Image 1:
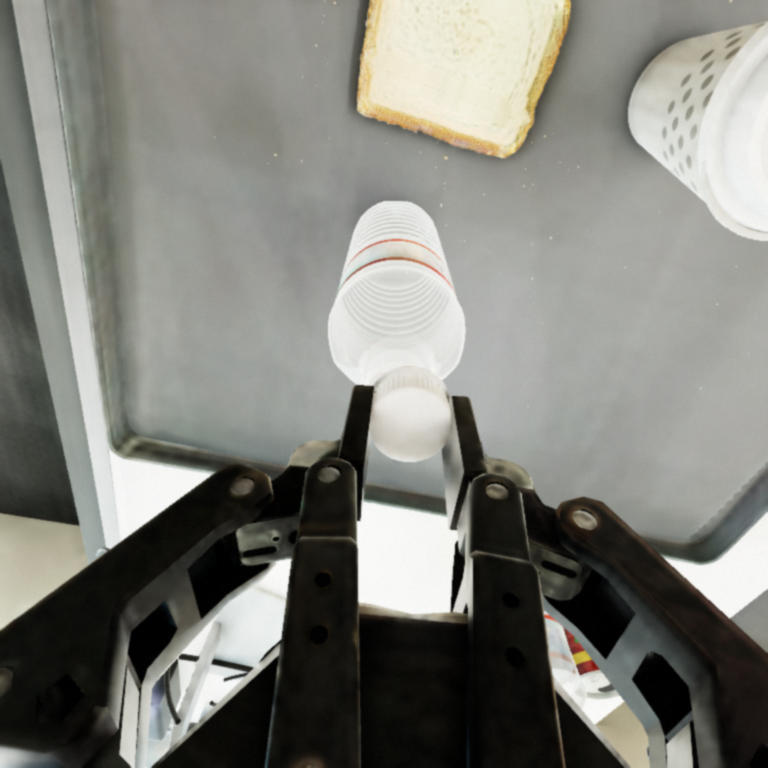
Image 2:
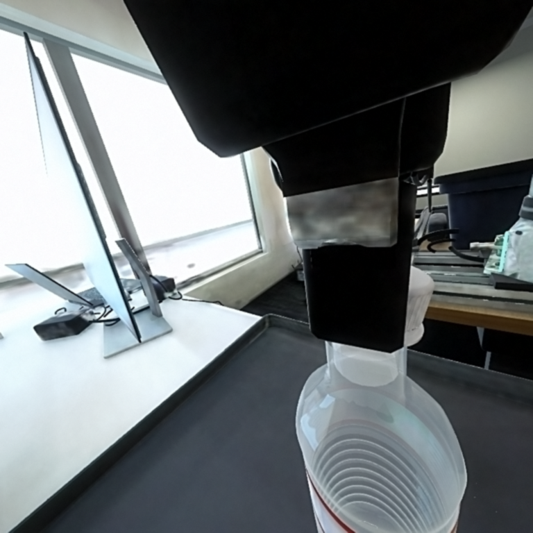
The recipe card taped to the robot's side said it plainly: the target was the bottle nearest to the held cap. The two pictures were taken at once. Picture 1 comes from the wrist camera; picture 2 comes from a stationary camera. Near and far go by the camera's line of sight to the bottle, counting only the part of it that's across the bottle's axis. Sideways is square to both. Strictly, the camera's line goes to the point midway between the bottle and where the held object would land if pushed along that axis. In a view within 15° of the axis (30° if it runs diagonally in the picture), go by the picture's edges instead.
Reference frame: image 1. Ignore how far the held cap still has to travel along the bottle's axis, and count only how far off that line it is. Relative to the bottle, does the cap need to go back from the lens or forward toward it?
Back from the lens, 2 mm.

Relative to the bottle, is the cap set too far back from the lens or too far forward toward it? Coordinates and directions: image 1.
Too far forward toward the lens, 2 mm.

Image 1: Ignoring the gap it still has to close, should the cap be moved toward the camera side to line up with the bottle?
No

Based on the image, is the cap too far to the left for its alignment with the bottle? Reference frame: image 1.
No

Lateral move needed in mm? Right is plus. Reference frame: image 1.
-4 mm

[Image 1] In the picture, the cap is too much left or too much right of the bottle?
Too much right

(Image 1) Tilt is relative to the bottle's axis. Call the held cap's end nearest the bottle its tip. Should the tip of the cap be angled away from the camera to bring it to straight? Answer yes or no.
no

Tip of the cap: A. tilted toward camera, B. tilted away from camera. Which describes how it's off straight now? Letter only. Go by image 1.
B
